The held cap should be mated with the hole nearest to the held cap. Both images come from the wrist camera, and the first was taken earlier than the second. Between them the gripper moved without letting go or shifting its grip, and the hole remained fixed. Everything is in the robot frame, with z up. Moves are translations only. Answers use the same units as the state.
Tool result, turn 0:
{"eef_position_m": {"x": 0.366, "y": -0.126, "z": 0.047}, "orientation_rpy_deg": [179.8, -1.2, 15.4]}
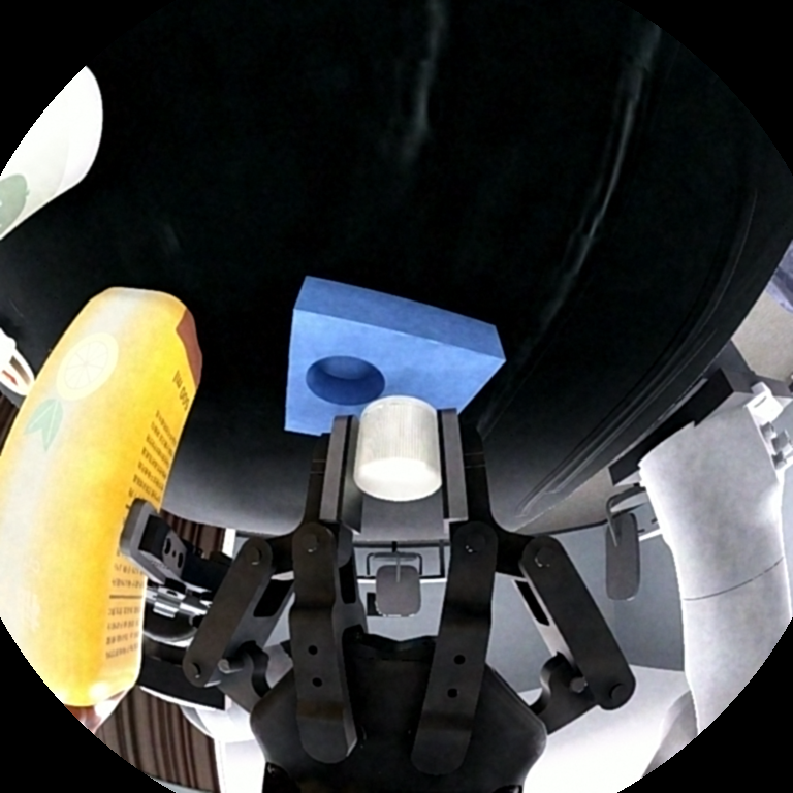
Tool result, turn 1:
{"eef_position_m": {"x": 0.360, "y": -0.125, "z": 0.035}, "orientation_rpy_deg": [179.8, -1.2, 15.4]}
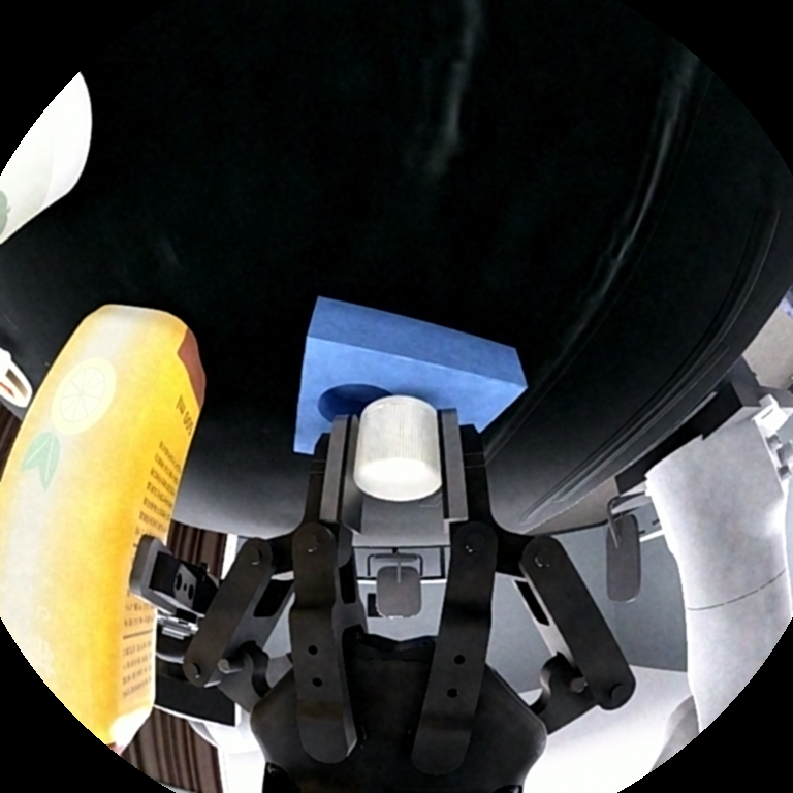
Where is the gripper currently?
{"x": 0.360, "y": -0.125, "z": 0.035}

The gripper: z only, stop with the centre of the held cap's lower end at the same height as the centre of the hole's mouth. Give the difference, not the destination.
{"x": 0.000, "y": 0.000, "z": -0.005}

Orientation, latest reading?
[179.8, -1.2, 15.4]

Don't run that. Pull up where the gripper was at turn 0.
{"x": 0.366, "y": -0.126, "z": 0.047}

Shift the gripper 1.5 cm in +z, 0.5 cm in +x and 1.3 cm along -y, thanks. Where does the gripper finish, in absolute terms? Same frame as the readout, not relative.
{"x": 0.365, "y": -0.138, "z": 0.050}
